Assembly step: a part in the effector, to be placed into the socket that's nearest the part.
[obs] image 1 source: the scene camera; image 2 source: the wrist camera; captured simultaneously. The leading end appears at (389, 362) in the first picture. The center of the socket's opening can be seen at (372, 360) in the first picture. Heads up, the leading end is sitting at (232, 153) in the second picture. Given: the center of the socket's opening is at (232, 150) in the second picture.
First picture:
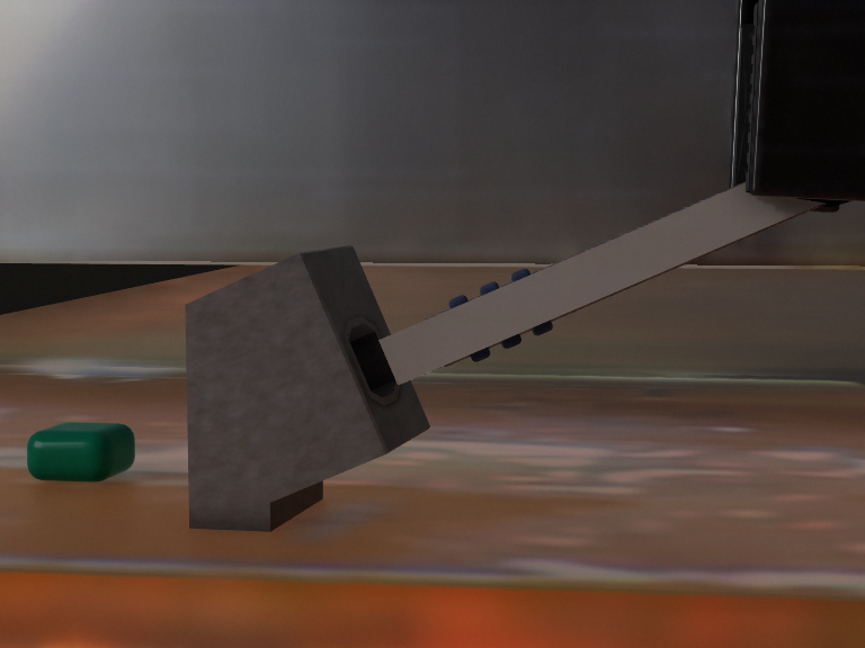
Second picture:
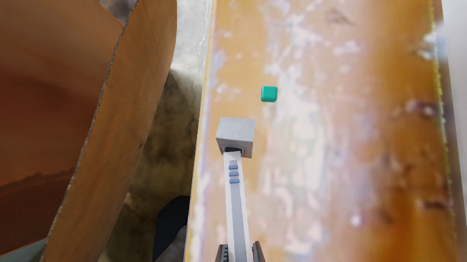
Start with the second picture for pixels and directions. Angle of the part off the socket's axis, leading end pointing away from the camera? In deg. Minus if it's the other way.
2

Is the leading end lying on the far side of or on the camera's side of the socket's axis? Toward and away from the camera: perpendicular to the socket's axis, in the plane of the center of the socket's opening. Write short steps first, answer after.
The second picture: leading end at (232, 153), socket at (232, 150)
The first picture: leading end at (389, 362), socket at (372, 360)
Let g be the gap along the axis, d the offset away from the second picture's camera, and s the offset to the right in the second picture
s ≈ -0.2 mm
In the second picture it looks 3.8 mm out along the axis: 0.92 g + 0.4 d = 3.8
In the first picture it looks 1.9 mm across the axis (down is positive): 0.99 d + 0.16 s = 1.9
Solving: g = 3.3 mm, d = 2.0 mm
Final answer: Far side

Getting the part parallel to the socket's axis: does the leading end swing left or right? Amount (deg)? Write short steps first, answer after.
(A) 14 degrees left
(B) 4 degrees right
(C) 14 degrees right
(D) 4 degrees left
Leading end at (232, 153)
50 mm back along its center line: (236, 201)
If it were straight, that would be at (223, 201)
The difference has a component of 12.4 px right
At about 1.05 px/mm, that's 12.4 / 1.05 = 11.8 mm
Its rear end leans asin(11.8 / 50) = 14° that way, so its leading end points left
Final answer: C
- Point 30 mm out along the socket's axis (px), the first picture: (502, 304)
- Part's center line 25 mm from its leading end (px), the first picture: (500, 315)
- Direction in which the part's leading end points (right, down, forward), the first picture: [-0.92, 0.39, 0.00]
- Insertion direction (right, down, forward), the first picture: [-0.89, 0.39, 0.24]
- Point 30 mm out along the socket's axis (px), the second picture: (228, 176)
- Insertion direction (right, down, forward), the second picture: [0.16, -0.84, 0.52]
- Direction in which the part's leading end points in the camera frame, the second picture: [-0.08, -0.84, 0.54]
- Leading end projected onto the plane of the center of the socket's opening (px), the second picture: (232, 150)
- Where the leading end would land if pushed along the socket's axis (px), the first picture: (375, 368)
